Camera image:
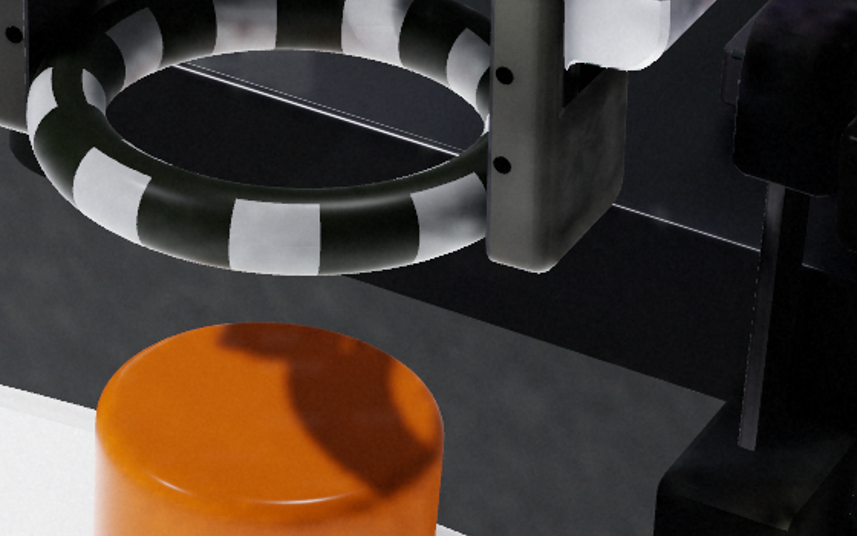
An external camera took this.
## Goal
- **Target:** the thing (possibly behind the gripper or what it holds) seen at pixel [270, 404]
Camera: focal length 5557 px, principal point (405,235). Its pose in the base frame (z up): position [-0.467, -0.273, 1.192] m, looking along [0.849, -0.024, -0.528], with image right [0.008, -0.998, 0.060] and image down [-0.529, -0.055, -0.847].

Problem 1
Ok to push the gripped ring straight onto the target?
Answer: Yes. It's lined up and straight, so push it straight on.

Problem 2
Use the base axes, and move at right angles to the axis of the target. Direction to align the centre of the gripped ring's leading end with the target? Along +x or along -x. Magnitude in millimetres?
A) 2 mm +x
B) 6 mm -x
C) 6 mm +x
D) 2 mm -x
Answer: D

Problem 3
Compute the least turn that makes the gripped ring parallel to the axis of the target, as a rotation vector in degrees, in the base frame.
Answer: [1, -2, 0]

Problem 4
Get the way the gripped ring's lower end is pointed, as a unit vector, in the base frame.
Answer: [-0.03, -0.02, -1.00]

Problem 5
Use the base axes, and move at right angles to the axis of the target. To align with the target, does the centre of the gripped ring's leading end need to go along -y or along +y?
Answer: +y

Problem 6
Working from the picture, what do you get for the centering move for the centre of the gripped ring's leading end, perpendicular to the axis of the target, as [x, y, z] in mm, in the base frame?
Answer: [-1.7, 1.0, 0.0]
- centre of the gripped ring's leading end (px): (293,153)
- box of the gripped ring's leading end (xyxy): [39, 33, 549, 284]
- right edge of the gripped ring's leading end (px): (549,164)
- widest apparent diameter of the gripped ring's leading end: 511 px
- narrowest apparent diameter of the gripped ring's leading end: 251 px
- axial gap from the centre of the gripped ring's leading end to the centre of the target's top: 33 mm
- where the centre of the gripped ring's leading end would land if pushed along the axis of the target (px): (279,396)
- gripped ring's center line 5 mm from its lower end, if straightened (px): (296,115)
